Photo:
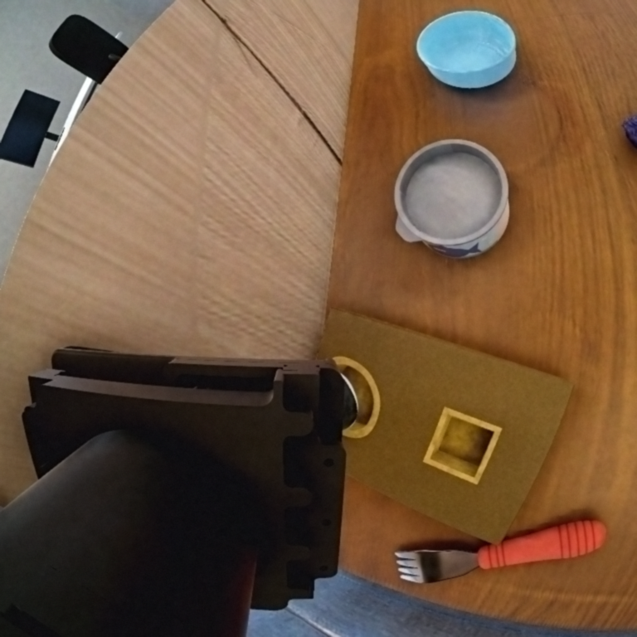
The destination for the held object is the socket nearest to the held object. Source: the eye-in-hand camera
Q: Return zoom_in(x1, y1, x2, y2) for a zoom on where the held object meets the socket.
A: zoom_in(270, 340, 400, 470)
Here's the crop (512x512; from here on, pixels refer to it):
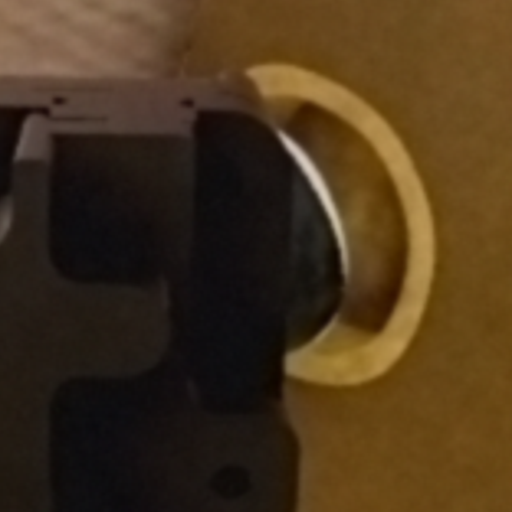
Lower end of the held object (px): (277, 228)
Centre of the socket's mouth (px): (303, 224)
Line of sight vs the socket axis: 30°
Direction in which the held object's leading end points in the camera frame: [0.78, -0.04, 0.63]
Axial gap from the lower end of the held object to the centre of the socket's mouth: 0.72 cm
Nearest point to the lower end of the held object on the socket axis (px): (279, 229)
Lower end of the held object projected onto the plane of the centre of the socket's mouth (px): (301, 222)
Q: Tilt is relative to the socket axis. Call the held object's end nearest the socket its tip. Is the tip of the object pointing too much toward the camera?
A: Yes
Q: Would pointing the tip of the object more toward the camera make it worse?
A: Yes
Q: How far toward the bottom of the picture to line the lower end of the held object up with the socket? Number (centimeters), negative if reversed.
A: +0.03
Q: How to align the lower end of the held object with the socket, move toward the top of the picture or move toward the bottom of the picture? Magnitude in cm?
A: 0.03 cm down
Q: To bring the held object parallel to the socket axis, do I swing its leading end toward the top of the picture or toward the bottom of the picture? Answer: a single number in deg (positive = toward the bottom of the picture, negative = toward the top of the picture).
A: +2
